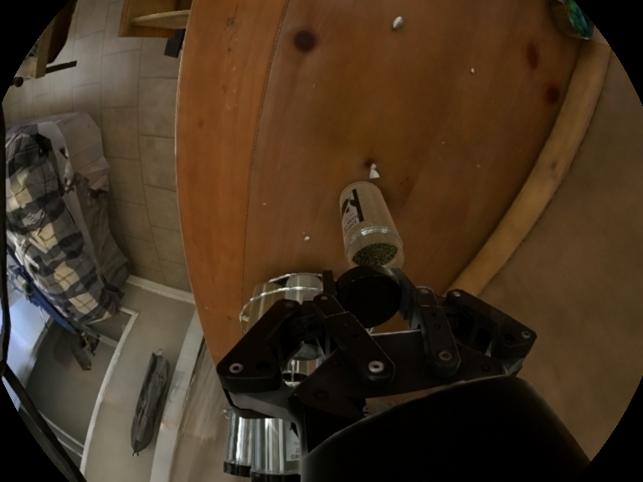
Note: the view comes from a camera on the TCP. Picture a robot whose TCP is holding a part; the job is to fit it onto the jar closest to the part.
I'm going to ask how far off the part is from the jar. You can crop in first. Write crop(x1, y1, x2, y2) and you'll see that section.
crop(290, 200, 440, 350)
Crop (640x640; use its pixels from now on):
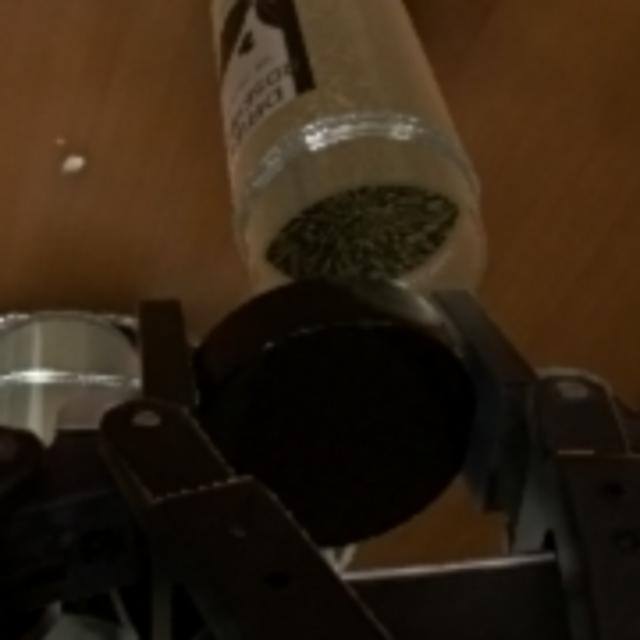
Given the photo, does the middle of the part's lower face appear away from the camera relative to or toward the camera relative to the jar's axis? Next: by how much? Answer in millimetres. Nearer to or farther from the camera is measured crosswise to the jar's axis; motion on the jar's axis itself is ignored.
Away, 6.3 mm
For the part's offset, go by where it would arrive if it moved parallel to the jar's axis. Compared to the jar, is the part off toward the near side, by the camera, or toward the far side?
Toward the far side, 6.3 mm.
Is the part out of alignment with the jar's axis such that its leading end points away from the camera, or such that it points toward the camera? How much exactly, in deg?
Away, 12°
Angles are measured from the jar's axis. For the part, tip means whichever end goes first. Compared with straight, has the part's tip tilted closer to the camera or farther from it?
Farther from the camera.
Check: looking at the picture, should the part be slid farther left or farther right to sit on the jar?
Farther right
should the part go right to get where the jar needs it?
yes
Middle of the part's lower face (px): (320, 396)
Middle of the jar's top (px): (371, 272)
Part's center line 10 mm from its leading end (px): (333, 437)
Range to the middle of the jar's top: 16.8 cm
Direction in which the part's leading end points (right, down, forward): [-0.05, -0.44, 0.90]
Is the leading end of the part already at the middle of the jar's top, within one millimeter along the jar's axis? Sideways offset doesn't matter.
No
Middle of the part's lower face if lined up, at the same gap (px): (390, 355)
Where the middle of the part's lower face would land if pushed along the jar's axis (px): (307, 312)
